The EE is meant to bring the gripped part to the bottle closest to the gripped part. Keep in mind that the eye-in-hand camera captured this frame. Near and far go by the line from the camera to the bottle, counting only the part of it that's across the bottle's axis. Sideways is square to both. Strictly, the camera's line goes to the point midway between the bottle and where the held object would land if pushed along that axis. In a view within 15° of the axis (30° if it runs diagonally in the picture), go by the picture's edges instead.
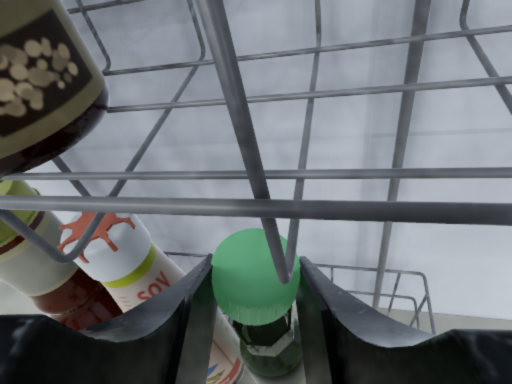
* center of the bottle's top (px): (262,314)
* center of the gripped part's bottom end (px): (255,283)
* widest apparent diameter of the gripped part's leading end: 84 px
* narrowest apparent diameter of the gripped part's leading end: 77 px
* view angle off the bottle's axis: 25°
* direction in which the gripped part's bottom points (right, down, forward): [-0.01, 0.70, 0.72]
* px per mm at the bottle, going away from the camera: 1.9
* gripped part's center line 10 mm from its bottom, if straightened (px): (250,272)
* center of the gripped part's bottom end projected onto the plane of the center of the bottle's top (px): (266,310)
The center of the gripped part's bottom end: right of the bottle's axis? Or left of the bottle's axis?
right
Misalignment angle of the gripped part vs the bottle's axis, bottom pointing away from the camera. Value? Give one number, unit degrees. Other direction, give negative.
5
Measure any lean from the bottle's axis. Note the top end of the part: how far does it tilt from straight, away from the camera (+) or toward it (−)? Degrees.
-5°
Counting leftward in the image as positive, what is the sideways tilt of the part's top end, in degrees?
-10°
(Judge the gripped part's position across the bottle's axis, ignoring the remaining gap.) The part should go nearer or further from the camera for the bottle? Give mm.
Nearer, 1.1 mm.
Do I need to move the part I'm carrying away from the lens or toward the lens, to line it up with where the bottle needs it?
I need to move it toward the lens.
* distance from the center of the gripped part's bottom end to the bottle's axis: 2.6 mm
